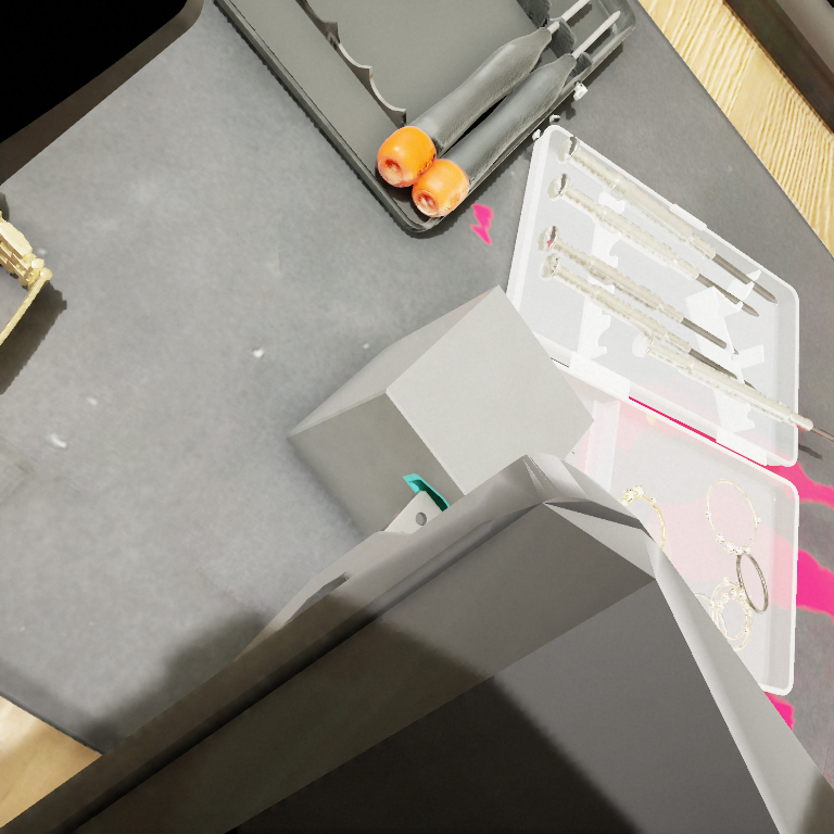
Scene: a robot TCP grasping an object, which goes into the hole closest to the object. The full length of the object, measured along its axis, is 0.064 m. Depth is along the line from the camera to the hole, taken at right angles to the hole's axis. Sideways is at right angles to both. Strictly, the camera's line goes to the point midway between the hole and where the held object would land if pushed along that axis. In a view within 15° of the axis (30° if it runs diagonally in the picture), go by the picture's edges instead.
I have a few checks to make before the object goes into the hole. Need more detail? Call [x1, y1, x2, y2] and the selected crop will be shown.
[370, 450, 480, 560]
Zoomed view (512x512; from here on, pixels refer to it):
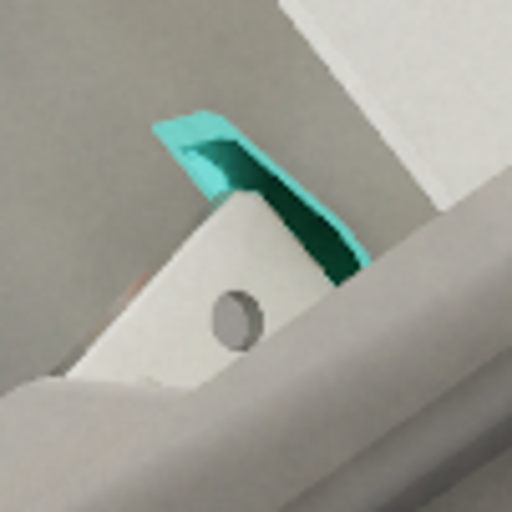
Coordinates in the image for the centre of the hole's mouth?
[303, 248]
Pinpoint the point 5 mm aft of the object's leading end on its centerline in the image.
[214, 337]
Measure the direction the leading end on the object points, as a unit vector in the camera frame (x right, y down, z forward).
[0.59, -0.60, 0.54]
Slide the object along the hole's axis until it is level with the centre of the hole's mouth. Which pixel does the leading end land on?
[318, 220]
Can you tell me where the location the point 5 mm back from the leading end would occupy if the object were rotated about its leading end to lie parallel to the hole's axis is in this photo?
[214, 336]
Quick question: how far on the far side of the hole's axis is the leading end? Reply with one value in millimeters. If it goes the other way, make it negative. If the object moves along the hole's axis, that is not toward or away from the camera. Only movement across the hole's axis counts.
-2
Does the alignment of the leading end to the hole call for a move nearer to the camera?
No
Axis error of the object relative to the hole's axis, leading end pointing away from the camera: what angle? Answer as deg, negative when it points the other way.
0
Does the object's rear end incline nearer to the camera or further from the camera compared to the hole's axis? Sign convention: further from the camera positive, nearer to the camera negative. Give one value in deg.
0
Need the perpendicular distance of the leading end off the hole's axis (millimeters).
2 mm
